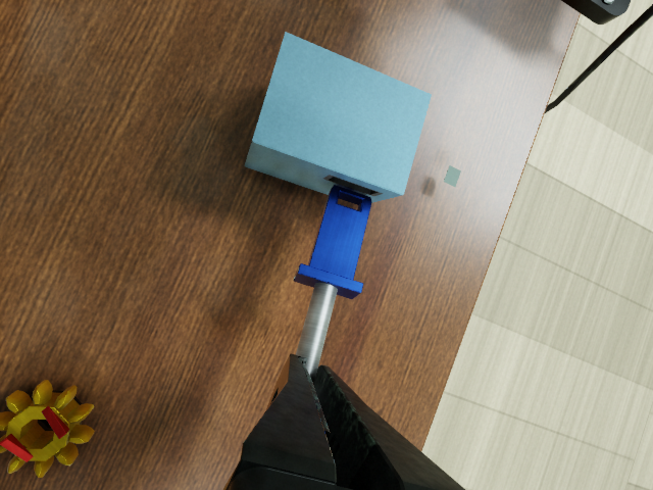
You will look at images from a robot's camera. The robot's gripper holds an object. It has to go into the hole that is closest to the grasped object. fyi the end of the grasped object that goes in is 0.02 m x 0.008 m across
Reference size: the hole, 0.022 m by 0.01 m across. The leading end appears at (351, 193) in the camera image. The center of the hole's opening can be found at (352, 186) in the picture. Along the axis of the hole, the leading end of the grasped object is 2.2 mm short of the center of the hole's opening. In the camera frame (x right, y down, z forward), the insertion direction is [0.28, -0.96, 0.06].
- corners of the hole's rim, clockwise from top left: (327, 179), (333, 176), (378, 192), (370, 194)
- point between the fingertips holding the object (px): (300, 378)
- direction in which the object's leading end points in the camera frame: [0.25, -0.89, 0.37]
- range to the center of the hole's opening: 18.8 cm
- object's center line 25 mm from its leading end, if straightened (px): (336, 244)
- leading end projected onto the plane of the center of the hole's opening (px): (352, 189)
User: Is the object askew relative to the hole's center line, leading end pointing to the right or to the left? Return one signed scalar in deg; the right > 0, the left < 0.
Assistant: -1
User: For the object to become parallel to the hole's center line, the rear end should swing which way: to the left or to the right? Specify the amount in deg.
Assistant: 1 degree left
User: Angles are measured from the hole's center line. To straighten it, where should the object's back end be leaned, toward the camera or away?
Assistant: It should be leaned away from the camera.
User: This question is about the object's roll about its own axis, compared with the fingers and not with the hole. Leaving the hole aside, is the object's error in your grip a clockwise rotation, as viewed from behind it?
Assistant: No
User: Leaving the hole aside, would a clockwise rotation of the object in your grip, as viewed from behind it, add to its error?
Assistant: No
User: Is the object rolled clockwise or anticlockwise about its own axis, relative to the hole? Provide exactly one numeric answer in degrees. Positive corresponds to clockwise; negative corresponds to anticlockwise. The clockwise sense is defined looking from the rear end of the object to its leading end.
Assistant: -7
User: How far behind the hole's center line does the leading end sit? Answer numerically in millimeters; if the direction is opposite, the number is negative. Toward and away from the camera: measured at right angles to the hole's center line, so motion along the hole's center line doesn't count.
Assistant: 6.9
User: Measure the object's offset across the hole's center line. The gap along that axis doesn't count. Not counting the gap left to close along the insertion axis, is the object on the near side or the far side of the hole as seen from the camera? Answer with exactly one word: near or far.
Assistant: far
